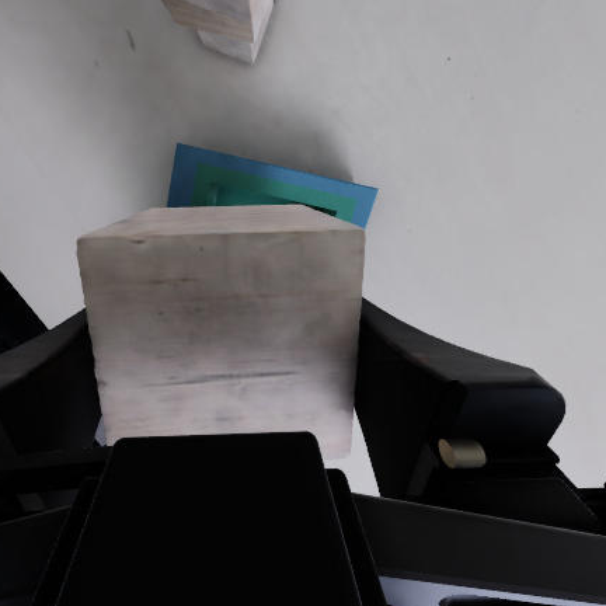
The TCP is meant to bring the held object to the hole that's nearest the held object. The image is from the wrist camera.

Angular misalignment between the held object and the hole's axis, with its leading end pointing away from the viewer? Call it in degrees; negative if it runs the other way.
+2

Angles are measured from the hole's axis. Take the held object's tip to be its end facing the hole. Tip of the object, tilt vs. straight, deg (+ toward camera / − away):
-2°

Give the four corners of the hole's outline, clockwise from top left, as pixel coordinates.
[210, 181], [337, 210], [302, 324], [188, 295]

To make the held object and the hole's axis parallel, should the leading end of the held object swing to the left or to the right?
Right

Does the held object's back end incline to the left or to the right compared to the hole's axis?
Right

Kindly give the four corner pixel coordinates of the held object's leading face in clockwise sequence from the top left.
[151, 207], [301, 203], [298, 335], [164, 340]

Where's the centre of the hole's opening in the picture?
[258, 255]

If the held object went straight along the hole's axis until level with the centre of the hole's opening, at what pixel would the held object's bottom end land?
[235, 259]

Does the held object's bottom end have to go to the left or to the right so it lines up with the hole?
Right

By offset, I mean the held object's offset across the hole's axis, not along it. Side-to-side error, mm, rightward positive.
-14.2 mm

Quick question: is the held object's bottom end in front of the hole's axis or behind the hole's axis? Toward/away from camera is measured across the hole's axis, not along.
Behind

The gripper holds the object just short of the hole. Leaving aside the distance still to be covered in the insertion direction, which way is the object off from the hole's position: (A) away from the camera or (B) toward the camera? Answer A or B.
A

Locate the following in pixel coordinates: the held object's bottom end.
[229, 275]

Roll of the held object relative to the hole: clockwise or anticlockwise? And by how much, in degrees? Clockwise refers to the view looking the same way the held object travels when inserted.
Anticlockwise, 14°

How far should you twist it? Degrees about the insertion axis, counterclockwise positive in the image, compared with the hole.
-14
